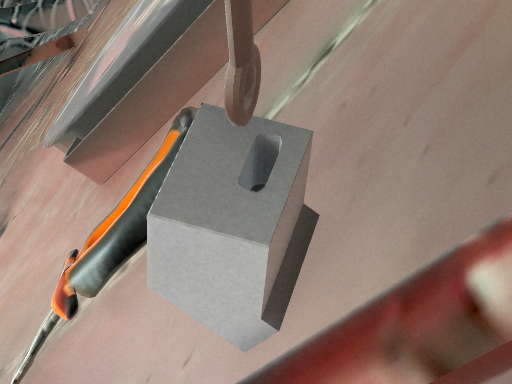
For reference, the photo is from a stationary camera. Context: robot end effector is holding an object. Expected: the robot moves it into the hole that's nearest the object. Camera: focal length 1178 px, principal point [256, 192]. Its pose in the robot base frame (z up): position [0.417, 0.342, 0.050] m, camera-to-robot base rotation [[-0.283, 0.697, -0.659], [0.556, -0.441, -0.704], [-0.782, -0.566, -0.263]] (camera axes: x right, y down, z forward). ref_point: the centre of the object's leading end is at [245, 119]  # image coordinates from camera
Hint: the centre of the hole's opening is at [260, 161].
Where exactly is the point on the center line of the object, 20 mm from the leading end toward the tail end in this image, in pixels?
[242, 73]
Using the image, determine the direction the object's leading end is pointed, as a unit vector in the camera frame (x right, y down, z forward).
[0.04, 0.72, 0.70]
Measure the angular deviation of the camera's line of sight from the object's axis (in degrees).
50
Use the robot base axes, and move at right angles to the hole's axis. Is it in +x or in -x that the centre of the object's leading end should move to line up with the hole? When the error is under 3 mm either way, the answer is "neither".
neither
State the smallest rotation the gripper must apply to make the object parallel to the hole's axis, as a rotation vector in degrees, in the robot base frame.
[-7, 1, -1]
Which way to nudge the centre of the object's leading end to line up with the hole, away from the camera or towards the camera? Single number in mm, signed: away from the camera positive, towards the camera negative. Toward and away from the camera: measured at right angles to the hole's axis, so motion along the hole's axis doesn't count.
-3.3
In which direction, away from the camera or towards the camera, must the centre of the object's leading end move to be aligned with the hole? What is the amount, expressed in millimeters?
3.3 mm towards
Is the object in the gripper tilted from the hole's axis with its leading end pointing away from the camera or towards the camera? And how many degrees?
3° towards
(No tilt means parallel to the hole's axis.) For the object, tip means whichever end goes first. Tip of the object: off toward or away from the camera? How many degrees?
Toward, 3°
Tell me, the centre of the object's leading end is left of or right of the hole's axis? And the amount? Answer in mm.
6.5 mm left
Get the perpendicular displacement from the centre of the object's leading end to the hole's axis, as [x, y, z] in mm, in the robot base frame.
[1.7, 3.7, -6.0]
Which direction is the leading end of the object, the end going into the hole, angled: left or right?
right
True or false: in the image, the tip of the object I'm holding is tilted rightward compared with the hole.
True
